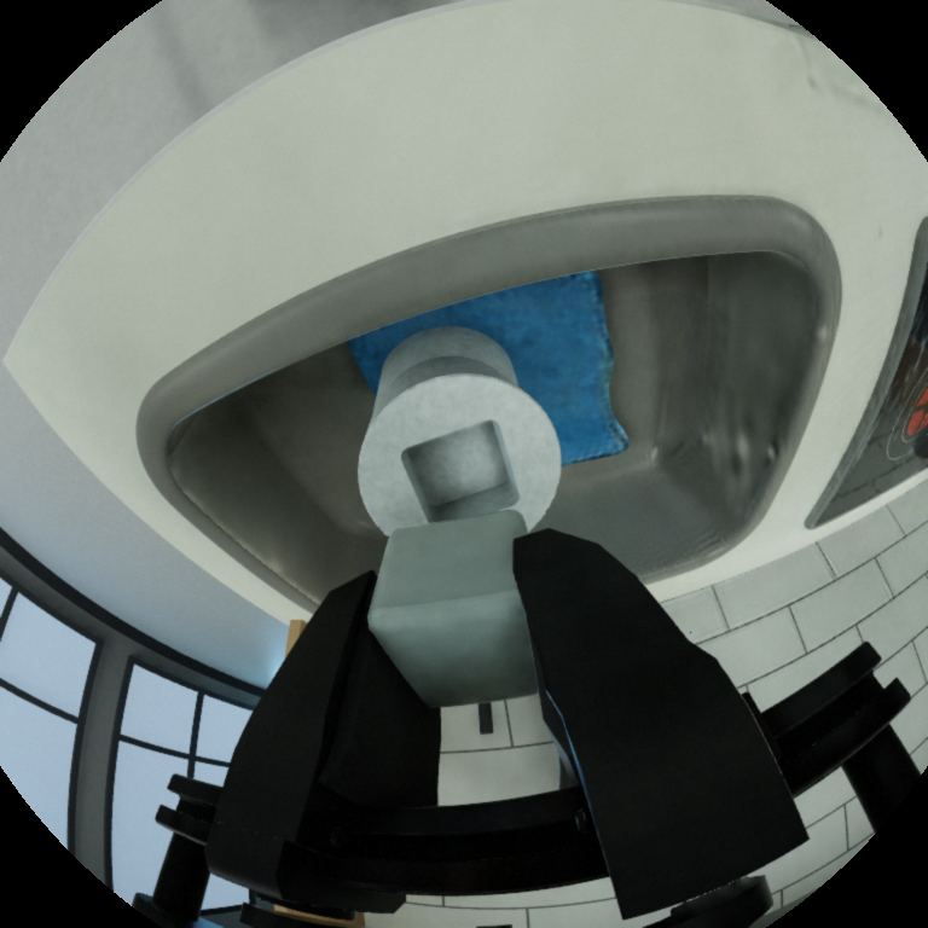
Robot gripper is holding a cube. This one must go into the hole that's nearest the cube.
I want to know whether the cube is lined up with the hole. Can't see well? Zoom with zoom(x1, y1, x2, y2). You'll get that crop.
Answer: zoom(220, 390, 560, 730)
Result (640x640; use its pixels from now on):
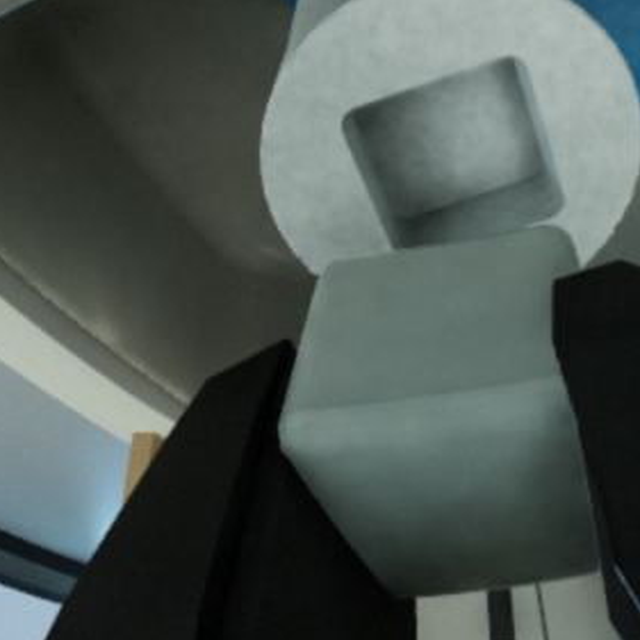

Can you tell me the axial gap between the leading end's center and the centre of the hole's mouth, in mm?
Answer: 35.3 mm

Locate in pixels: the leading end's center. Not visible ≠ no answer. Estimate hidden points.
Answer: (464, 333)

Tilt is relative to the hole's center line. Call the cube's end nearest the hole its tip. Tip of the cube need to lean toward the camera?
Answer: Yes

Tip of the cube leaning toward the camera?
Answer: No

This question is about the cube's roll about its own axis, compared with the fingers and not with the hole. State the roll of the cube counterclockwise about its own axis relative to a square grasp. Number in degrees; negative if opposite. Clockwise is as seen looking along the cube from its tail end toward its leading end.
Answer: -8

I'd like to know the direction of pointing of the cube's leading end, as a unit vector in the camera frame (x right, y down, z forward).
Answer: [-0.01, -0.39, 0.92]

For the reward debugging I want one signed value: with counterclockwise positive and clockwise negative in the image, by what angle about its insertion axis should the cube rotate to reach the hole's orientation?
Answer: 6°

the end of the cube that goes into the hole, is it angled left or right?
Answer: right

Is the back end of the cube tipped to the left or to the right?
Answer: left

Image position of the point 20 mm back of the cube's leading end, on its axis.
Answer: (467, 481)

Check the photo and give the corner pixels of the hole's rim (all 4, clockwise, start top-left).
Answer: (335, 114), (522, 50), (568, 211), (401, 269)

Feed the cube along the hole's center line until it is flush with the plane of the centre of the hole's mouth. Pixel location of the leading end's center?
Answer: (432, 181)

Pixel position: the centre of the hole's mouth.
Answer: (458, 166)

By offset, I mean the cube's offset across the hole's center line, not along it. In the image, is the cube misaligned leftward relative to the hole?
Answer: Yes
